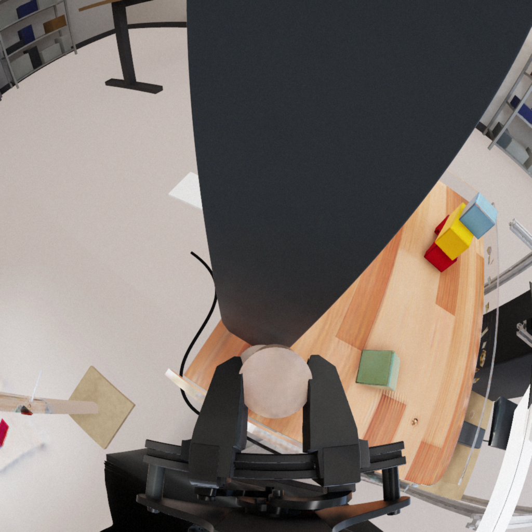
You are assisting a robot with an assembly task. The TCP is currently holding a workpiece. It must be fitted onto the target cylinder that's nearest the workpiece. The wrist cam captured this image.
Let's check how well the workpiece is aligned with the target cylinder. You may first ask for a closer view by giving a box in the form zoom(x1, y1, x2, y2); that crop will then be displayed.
zoom(210, 330, 340, 460)
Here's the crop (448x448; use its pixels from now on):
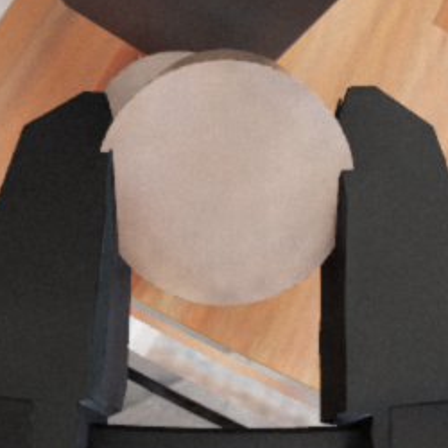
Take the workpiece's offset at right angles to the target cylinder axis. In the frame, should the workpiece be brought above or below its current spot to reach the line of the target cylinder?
Above
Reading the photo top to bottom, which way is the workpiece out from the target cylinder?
Toward the bottom
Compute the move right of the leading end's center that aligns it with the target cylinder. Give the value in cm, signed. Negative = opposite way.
-0.5
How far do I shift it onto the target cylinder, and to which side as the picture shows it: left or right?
5 mm to the left
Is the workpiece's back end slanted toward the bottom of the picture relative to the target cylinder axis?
Yes
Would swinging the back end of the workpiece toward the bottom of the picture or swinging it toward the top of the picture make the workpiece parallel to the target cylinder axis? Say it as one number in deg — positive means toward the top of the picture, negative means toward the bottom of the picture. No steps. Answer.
13
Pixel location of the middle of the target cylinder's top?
(179, 138)
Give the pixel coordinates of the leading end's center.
(224, 146)
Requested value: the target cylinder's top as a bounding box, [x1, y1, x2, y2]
[87, 50, 269, 228]
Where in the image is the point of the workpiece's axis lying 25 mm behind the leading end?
(224, 178)
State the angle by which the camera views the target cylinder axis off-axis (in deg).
7 degrees
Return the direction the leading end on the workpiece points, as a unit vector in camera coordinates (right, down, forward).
[0.03, 0.26, 0.97]
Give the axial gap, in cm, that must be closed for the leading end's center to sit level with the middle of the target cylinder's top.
Hard to tell when looking along the axis: probably 0.6 to 2.2 cm. A look from the side would help.
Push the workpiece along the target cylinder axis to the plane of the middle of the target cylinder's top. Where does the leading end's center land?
(210, 154)
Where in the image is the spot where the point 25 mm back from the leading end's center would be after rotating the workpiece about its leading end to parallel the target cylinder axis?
(255, 130)
